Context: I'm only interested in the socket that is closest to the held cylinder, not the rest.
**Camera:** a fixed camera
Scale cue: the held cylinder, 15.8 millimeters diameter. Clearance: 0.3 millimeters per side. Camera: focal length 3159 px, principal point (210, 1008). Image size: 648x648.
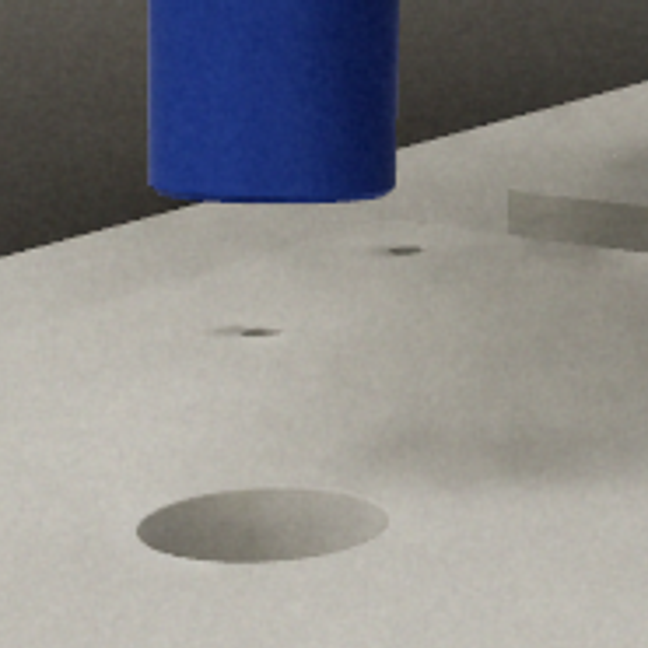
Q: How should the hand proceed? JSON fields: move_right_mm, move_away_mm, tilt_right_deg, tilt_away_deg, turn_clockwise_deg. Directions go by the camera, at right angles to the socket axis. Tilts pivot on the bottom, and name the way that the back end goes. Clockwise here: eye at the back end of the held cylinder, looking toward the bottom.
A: {"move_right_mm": -1.6, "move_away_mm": -1.5, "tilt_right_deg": -3, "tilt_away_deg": -6, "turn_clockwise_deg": 0}
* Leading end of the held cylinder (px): (271, 193)
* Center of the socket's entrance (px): (262, 522)
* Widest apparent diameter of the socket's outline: 251 px
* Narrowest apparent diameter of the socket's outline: 74 px
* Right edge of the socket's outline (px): (389, 516)
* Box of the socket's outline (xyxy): [137, 486, 388, 561]
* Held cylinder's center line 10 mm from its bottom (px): (273, 29)
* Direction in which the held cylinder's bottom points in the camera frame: [-0.01, 0.94, 0.34]
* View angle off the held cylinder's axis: 85°
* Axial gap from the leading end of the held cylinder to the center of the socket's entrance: 0.0213 m
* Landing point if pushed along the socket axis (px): (286, 514)
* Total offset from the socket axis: 0.0022 m
